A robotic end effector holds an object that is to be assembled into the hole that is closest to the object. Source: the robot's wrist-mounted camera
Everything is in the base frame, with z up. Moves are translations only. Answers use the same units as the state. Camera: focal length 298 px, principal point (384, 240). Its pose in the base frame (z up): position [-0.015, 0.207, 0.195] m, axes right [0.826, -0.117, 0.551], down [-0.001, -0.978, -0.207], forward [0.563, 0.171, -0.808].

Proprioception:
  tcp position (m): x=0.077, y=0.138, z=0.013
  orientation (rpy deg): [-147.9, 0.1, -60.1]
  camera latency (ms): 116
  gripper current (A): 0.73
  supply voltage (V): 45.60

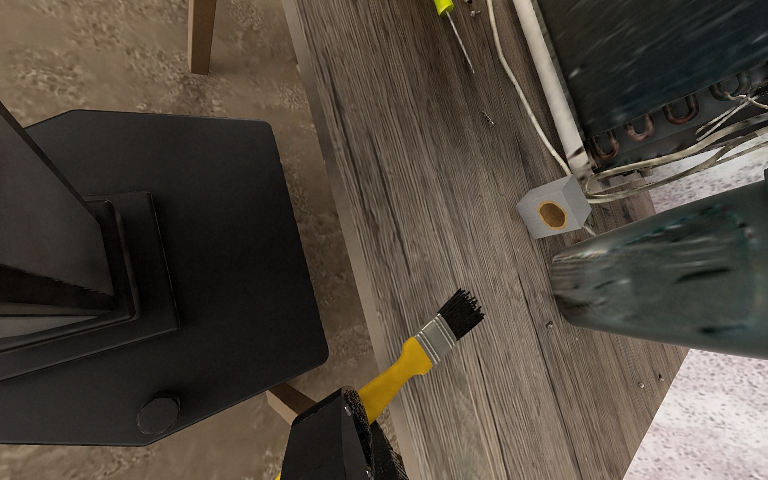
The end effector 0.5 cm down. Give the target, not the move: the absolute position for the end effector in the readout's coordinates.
x=0.077, y=0.138, z=0.008
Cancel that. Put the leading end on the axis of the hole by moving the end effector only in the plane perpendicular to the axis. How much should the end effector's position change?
x=0.007, y=-0.012, z=-0.001
